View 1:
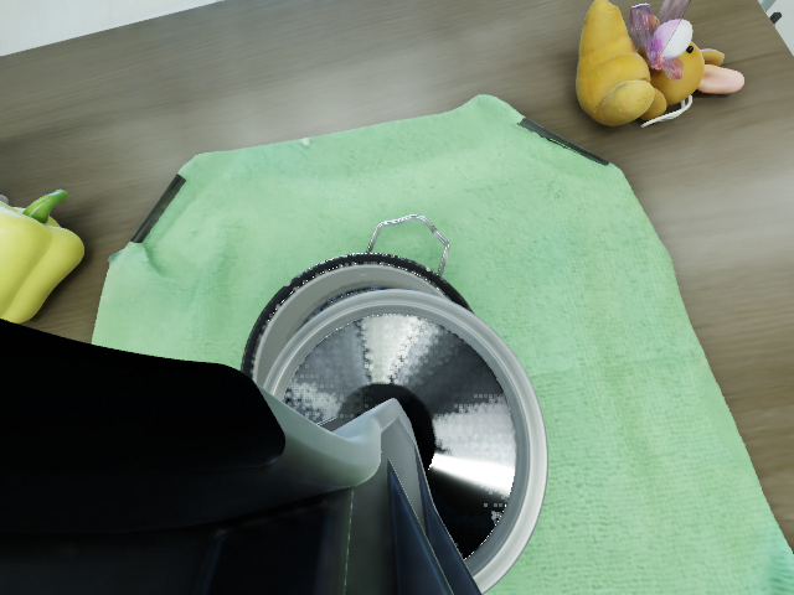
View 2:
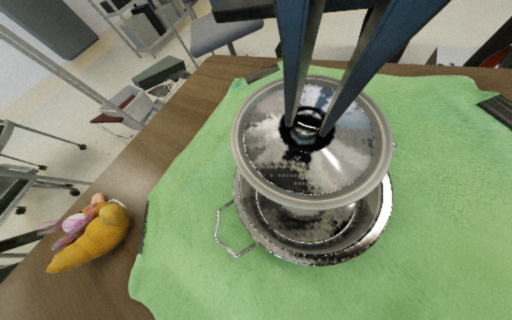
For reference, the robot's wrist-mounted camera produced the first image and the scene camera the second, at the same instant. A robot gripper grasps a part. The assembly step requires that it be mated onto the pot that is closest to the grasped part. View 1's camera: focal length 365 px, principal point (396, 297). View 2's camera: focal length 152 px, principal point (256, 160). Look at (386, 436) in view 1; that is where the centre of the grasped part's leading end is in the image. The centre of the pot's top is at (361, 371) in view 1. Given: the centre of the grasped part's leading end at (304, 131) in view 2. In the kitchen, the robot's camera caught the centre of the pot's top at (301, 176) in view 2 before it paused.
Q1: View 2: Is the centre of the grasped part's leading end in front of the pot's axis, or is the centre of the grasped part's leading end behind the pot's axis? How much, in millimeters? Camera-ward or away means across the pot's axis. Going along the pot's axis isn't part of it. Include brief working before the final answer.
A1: View 2: leading end at (304, 131), pot at (301, 176)
View 1: leading end at (386, 436), pot at (361, 371)
Let g be the gap along the axis, d the offset away from view 2's camera, and s the offset to the right in view 2
s ≈ 1.6 mm
In view 2 it looks 29.3 mm out along the axis: 0.35 g + 0.93 d - 0.02 s = 29.3
In view 1 it looks -15.2 mm out along the axis: 0.21 g - 0.77 d + 0.6 s = -15.2
Solving: g = 16.3 mm, d = 25.4 mm
=> 25.4 mm behind
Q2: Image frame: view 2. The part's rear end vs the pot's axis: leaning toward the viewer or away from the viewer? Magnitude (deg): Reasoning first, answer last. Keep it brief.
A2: Leading end at (304, 131)
10 mm back along its center line: (307, 122)
If it were straight, that would be at (304, 121)
The difference has a component of 1.0 px toward the viewer
At about 1.32 px/mm, that's 1.0 / 1.32 = 0.8 mm
Its rear end leans asin(0.8 / 10) = 5° that way, so its leading end points away from the viewer
=> 5° toward
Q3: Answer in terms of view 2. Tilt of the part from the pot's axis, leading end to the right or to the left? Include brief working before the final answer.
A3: Leading end at (304, 131)
10 mm back along its center line: (307, 122)
If it were straight, that would be at (304, 121)
The difference has a component of 2.8 px to the right
At about 1.78 px/mm, that's 2.8 / 1.78 = 1.6 mm
Its rear end leans asin(1.6 / 10) = 9° that way, so its leading end points to the left
=> left
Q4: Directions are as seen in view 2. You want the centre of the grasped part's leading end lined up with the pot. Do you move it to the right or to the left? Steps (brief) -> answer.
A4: Leading end at (304, 131), pot at (301, 176)
Gap along the axis ≈ 16.2 mm
Pushed straight on, it lands at (304, 145)
Its miss has a component of 2.3 px to the right
Scale that way ≈ 1.48 px/mm
Offset = 2.3 / 1.48 = 1.6 mm
=> left
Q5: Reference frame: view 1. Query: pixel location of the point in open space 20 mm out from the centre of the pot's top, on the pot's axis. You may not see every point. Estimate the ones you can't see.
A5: (349, 366)
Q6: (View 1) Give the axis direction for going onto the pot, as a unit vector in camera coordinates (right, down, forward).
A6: [0.10, 0.27, 0.96]
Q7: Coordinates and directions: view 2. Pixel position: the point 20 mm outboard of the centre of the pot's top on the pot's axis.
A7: (301, 164)
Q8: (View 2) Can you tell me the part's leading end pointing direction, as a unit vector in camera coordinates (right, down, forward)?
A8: [0.12, 0.38, 0.92]
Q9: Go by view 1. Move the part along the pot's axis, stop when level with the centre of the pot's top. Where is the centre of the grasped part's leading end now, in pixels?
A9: (391, 431)
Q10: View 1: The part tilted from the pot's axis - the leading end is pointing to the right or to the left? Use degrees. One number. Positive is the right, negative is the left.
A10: 10
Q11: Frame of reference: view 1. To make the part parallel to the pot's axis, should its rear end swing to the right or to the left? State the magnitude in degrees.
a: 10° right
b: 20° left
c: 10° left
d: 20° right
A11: a
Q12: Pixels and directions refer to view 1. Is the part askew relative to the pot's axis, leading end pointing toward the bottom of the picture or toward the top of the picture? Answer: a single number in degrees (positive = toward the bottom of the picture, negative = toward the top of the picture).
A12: -1
